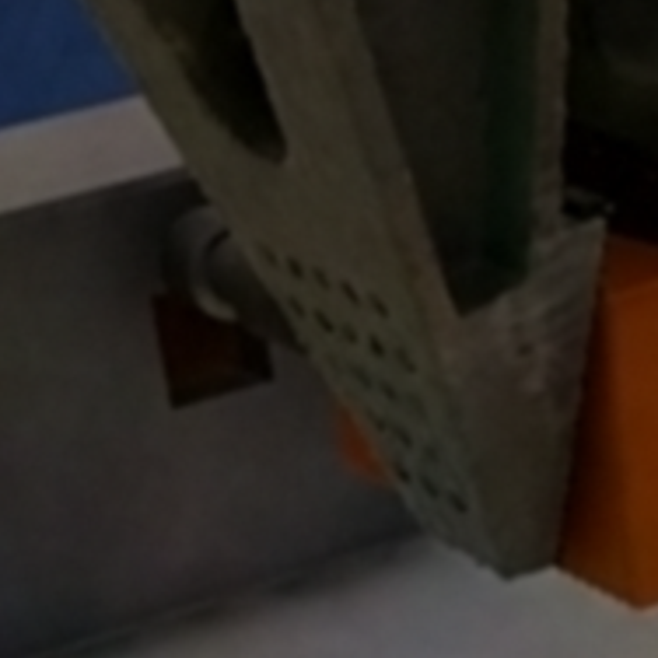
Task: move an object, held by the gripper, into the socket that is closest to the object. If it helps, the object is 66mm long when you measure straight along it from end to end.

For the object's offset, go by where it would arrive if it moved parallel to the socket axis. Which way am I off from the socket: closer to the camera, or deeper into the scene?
Closer to the camera.
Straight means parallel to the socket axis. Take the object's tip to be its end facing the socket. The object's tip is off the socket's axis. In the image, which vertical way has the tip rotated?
Up
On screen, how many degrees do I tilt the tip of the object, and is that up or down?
3°, down
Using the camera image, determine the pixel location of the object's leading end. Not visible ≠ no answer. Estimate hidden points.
[202, 255]
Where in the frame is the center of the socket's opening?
[212, 339]
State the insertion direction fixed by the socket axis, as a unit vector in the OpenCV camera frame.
[-0.40, -0.22, 0.89]
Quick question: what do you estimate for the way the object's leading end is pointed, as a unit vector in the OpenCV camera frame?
[-0.39, -0.28, 0.88]
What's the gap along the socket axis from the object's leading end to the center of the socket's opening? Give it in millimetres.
1.0 mm
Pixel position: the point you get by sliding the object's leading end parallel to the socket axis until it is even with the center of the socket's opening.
[197, 254]
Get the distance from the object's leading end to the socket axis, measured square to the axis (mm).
7.0
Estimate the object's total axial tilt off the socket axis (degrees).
3
